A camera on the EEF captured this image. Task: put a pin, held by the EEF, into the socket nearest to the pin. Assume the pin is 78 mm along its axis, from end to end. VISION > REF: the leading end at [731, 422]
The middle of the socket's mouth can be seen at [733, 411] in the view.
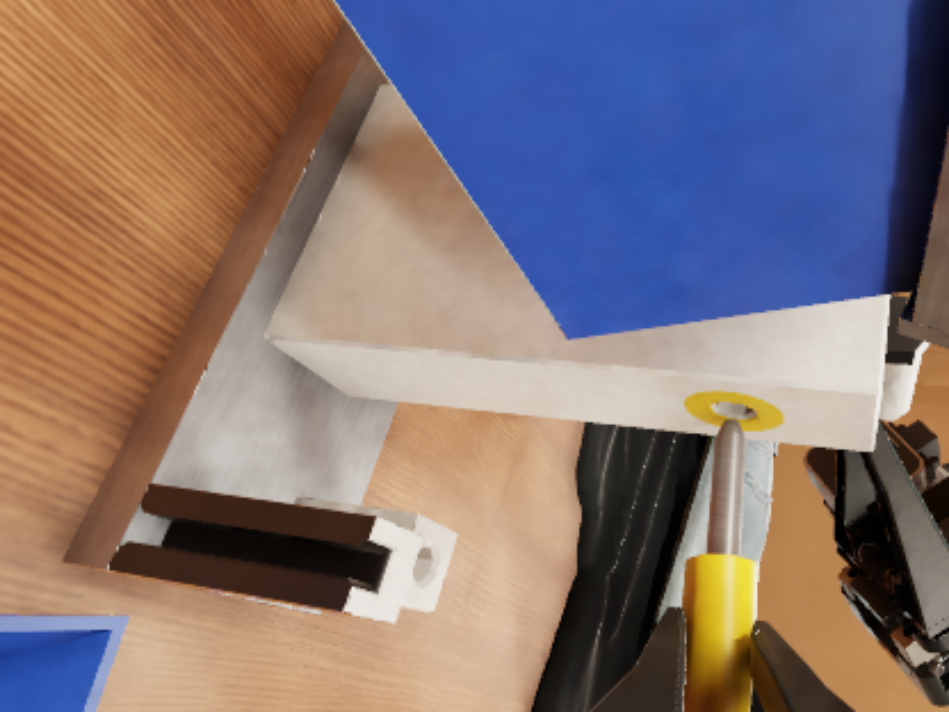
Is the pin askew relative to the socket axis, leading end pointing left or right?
left
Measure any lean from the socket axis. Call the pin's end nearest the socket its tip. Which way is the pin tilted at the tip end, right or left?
Left
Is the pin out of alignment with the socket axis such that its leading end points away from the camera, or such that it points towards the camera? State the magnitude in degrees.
away, 6°
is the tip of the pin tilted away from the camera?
yes
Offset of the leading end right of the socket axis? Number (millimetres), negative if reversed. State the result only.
0
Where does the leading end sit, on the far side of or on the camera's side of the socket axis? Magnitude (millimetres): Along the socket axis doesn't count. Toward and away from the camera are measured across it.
0 mm
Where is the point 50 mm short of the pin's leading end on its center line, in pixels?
[718, 625]
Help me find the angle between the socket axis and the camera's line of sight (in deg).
69°
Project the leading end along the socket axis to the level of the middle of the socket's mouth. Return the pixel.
[733, 411]
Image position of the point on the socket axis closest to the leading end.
[732, 422]
